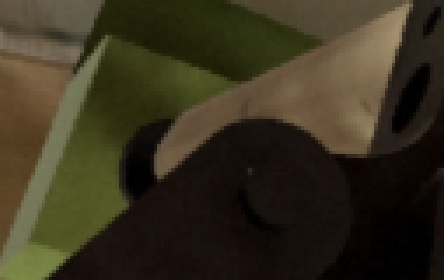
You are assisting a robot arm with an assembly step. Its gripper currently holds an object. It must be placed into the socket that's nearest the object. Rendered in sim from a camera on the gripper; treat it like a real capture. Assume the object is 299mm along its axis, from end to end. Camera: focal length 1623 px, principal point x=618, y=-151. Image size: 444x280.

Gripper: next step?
Swing the object's back end 6.6 deg up in the image, pivoting on its leading end. Shift the object 1 mm left and 2 mm down in the image. Then push it straight in.
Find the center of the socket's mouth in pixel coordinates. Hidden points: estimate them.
x=183, y=175
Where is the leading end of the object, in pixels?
x=194, y=164
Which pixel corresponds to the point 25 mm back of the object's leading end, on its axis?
x=228, y=150
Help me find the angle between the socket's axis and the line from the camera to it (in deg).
18.7
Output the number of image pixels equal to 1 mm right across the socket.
5.1
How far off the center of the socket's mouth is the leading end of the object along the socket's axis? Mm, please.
2 mm
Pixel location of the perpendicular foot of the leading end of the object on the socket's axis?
x=186, y=173
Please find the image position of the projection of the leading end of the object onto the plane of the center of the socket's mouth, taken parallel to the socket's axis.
x=191, y=166
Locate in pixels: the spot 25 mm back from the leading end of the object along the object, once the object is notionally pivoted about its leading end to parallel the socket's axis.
x=230, y=135
